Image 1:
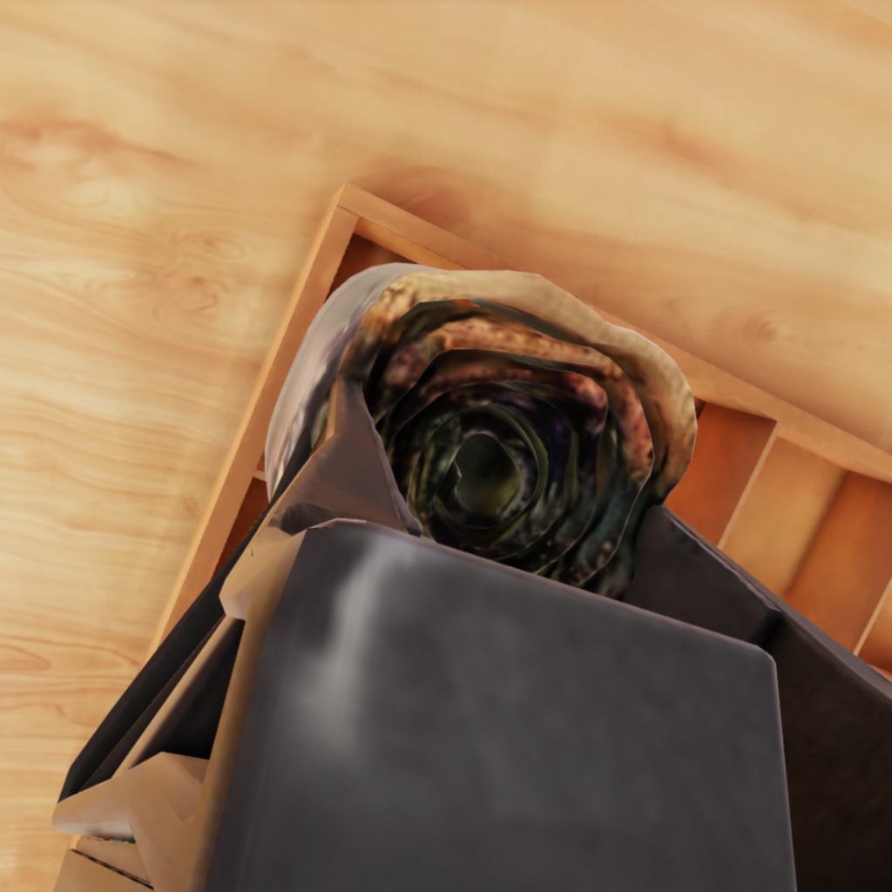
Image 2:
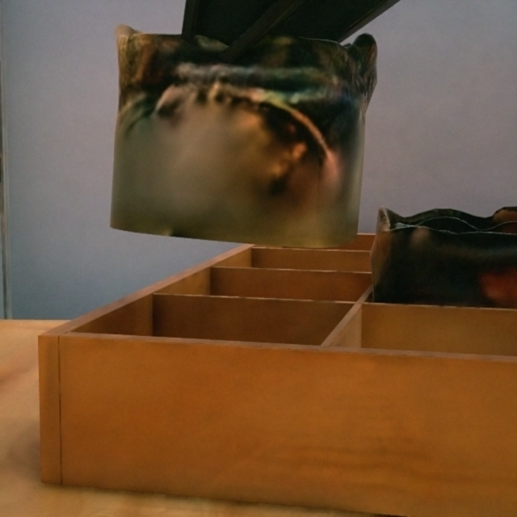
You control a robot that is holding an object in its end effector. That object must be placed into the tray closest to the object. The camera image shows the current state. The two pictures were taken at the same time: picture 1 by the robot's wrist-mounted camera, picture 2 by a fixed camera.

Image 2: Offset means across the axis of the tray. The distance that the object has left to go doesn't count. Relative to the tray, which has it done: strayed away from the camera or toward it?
toward
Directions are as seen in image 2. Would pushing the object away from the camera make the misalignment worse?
No
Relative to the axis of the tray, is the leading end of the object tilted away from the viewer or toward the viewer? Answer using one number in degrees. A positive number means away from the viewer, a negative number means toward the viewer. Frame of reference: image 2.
-0.7
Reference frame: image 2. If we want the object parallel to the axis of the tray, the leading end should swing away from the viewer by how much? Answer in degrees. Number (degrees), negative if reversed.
0.7
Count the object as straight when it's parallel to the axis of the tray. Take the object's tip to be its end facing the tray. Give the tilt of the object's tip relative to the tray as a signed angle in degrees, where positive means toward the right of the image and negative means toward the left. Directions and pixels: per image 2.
-3.5°
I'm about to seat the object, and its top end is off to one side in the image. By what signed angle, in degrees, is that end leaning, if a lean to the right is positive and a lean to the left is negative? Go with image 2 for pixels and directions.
3.5°
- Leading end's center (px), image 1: (426, 426)
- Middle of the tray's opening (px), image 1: (428, 395)
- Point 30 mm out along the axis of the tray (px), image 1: (454, 412)
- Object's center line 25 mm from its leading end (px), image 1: (450, 451)
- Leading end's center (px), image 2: (237, 233)
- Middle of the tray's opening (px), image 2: (223, 317)
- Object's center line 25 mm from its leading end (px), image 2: (242, 159)
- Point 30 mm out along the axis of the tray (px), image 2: (223, 231)
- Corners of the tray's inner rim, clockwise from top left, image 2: (66, 333), (151, 293), (355, 302), (318, 347)
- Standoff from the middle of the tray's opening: 30.0 mm
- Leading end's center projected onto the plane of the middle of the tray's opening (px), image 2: (237, 320)
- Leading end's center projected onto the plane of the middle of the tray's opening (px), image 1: (404, 408)
